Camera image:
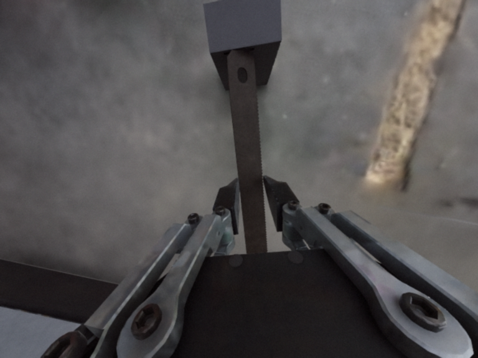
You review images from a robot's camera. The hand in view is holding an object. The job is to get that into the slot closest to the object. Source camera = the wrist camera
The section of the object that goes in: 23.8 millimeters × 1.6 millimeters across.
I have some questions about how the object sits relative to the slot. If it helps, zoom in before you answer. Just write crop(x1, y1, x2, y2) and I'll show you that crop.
crop(190, 20, 320, 150)
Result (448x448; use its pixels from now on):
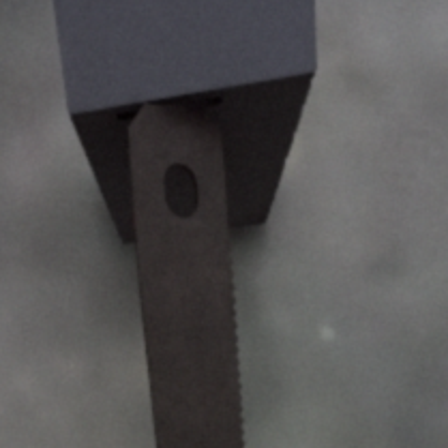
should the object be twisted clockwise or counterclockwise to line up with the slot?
counterclockwise
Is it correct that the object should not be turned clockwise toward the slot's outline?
Yes
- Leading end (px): (172, 108)
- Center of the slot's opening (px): (168, 108)
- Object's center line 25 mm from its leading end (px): (183, 230)
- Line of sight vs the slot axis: 61°
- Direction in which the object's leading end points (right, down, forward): [-0.10, -0.97, -0.24]
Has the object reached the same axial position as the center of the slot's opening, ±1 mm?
Yes
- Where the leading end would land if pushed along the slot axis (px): (172, 106)
